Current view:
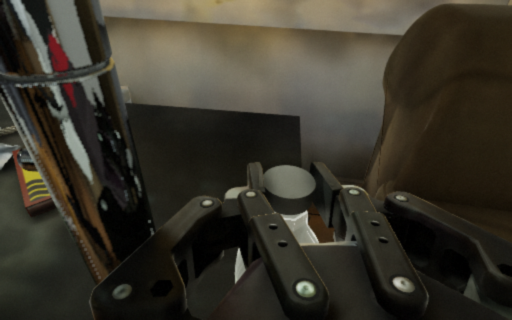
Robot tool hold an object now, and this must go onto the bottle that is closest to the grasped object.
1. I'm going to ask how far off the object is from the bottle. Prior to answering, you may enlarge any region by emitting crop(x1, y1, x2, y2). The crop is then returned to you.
crop(240, 140, 340, 240)
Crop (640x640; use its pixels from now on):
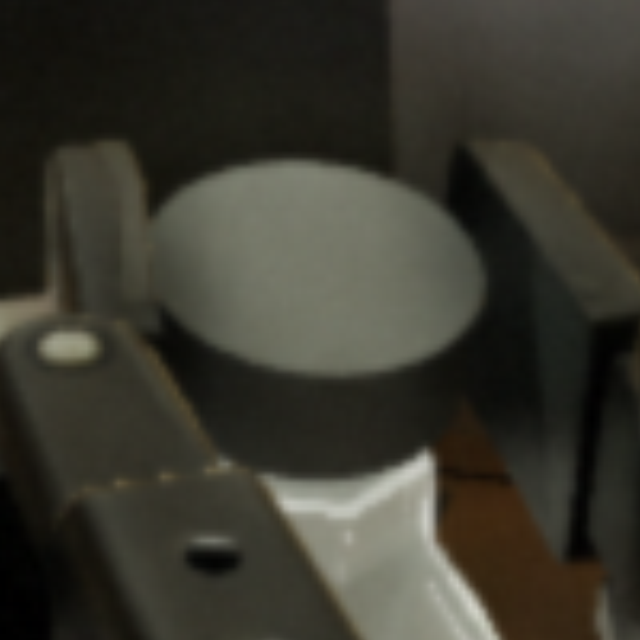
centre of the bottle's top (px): (300, 415)
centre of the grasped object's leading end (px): (300, 363)
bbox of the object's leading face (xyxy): [138, 262, 463, 480]
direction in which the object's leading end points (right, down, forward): [-0.03, 0.82, 0.56]
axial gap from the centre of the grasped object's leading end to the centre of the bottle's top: 1.9 mm
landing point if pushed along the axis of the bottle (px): (298, 378)
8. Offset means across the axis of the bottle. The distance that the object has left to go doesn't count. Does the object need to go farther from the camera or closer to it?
Closer to the camera, by 4.8 mm.
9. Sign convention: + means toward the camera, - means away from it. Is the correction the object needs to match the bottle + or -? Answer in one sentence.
The correction is +.
